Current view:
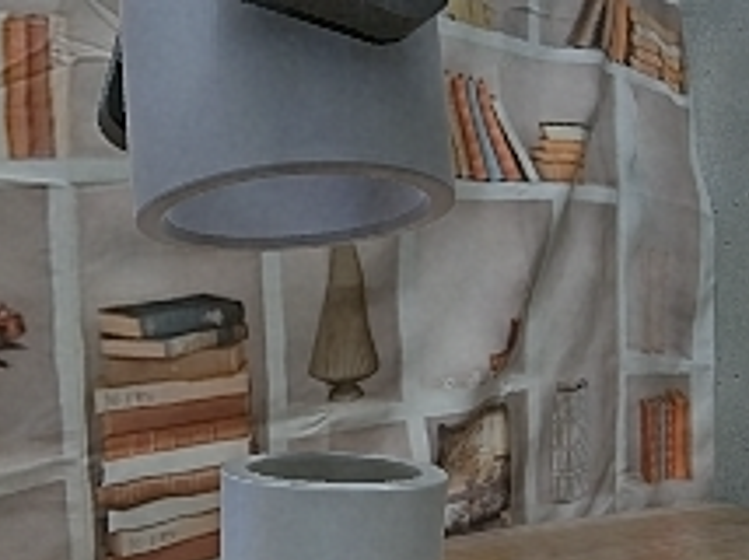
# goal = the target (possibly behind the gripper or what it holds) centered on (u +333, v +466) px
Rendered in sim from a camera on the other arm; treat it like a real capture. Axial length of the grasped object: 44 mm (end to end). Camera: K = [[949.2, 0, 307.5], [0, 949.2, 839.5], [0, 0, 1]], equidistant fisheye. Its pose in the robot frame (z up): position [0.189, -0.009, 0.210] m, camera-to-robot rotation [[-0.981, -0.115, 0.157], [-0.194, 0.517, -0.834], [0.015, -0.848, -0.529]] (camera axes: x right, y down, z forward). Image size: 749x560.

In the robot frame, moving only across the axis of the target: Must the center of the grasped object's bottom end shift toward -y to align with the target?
Yes

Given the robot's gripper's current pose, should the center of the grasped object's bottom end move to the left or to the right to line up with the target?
Right

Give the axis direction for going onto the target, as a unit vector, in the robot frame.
[0.00, 0.00, -1.00]

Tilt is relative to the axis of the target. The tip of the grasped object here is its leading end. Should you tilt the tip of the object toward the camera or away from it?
away

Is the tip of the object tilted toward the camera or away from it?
toward

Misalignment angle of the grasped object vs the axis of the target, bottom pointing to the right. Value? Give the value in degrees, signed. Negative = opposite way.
5

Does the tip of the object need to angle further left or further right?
Further left

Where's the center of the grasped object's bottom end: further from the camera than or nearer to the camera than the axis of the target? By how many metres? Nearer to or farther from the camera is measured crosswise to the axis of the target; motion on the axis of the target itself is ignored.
Hard to tell from this view: probably between 0.0100 m nearer and 0.0020 m further. I'd look again from closer, or from another side.

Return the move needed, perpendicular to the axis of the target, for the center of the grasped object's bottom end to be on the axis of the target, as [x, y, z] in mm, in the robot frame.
[-3.4, -7.2, 0.0]
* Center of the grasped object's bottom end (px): (295, 215)
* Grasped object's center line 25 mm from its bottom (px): (278, 18)
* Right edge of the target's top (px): (447, 470)
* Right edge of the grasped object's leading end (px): (455, 208)
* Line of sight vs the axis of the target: 81°
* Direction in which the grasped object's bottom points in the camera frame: [0.08, 0.93, 0.37]
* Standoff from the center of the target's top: 0.0293 m
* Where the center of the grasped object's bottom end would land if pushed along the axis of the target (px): (292, 474)
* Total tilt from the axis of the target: 11°
